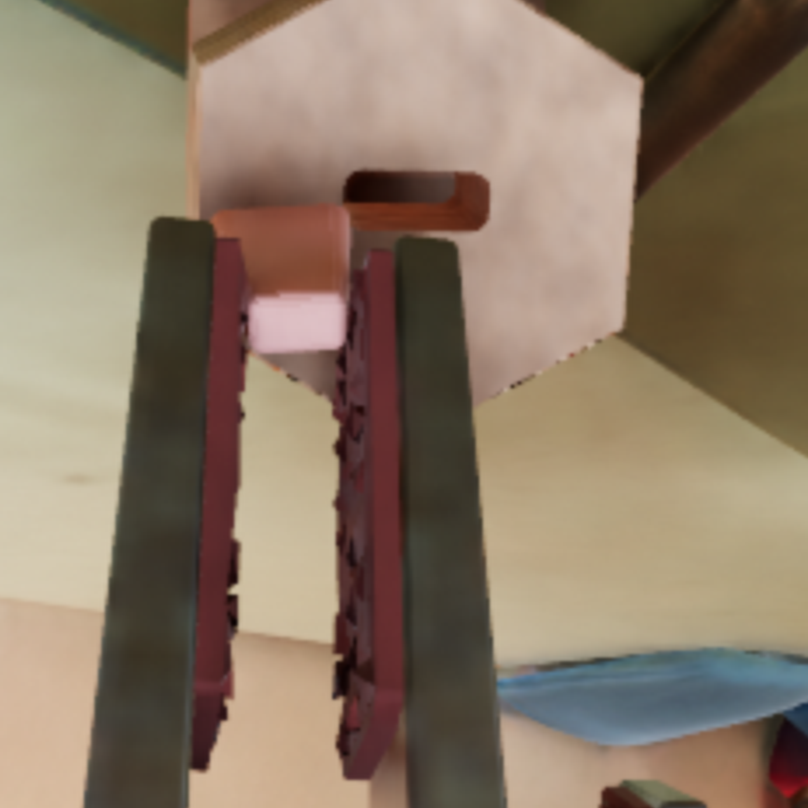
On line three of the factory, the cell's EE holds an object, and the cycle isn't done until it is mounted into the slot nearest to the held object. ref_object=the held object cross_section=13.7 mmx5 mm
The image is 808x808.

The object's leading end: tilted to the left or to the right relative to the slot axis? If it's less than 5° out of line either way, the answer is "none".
none

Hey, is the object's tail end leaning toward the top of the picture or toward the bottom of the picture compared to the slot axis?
Down

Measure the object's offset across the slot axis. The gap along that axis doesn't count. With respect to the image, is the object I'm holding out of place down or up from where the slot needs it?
down

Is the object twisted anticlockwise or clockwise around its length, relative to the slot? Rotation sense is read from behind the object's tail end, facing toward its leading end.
Anticlockwise

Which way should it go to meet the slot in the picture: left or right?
Right

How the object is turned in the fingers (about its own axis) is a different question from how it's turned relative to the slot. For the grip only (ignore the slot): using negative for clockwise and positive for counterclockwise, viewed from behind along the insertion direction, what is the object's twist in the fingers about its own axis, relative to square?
8.0°
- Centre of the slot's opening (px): (416, 201)
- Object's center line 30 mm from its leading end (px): (294, 312)
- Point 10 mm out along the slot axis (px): (432, 215)
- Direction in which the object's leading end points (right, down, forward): [-0.03, -0.29, 0.96]
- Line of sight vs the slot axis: 11.6°

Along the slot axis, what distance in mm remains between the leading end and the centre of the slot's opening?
Unclear from nearly end-on: about 0 to 8 mm. A side view would help.
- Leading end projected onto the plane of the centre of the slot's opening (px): (278, 225)
